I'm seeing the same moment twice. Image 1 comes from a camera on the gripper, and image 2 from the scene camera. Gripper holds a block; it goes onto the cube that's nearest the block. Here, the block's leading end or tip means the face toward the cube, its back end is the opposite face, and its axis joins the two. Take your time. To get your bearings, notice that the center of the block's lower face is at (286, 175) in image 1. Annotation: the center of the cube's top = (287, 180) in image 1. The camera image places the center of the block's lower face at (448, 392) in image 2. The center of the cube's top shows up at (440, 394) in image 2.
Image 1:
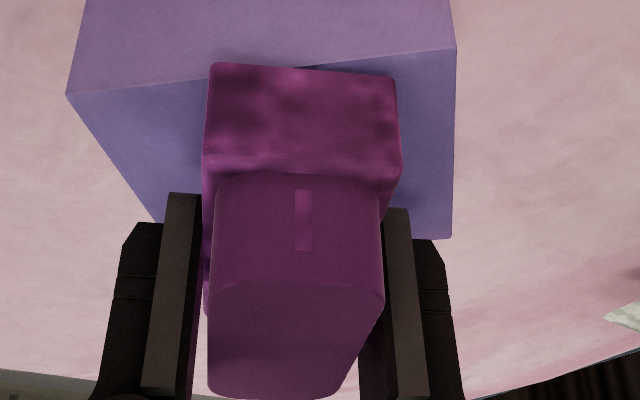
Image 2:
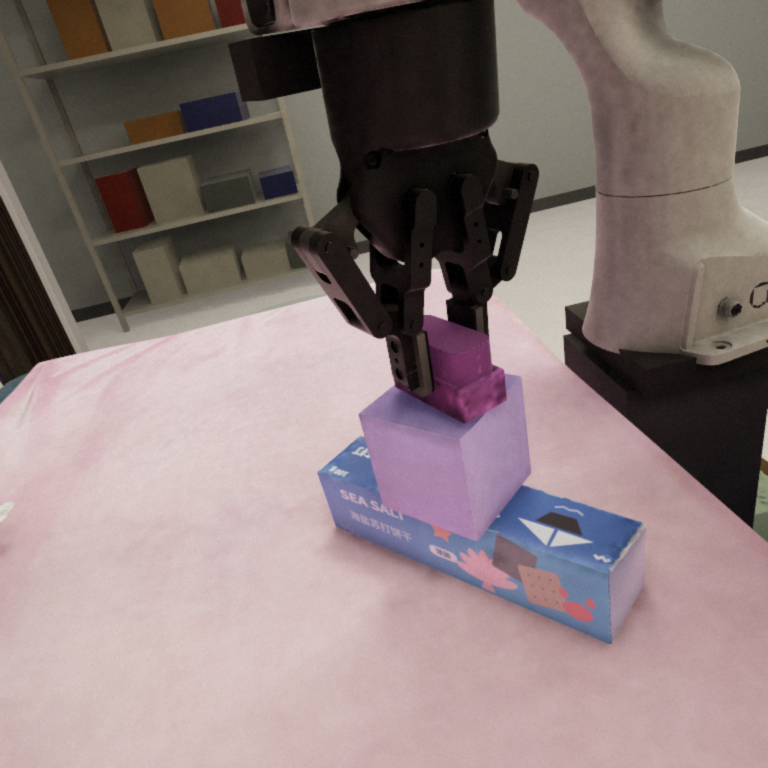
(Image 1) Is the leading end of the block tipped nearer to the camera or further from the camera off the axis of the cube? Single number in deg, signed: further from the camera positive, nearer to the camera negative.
+2
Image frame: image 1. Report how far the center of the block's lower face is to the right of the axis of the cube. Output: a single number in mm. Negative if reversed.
-0.2
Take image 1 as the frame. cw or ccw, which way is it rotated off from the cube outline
cw
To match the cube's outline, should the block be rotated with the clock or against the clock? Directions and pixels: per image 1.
against
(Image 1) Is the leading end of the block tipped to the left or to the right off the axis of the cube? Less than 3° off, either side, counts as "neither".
neither
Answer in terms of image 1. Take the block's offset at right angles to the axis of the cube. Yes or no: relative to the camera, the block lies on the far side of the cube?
No
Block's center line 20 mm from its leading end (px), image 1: (285, 264)
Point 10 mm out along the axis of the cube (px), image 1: (286, 221)
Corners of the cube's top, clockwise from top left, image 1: (52, 93), (459, 48), (453, 241), (182, 262)
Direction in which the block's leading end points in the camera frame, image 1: [-0.01, -0.85, 0.53]
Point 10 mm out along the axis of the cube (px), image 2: (438, 378)
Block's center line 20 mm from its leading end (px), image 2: (443, 361)
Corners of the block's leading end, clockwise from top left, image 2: (394, 386), (434, 365), (508, 399), (465, 424)
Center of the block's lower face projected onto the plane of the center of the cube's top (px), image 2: (449, 396)
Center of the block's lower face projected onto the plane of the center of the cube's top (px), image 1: (286, 163)
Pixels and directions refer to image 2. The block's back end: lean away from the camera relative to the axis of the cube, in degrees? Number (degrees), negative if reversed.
-1
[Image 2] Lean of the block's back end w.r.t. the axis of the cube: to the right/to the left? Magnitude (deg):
1° right
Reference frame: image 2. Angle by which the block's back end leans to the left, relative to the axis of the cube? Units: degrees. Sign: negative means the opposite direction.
-1
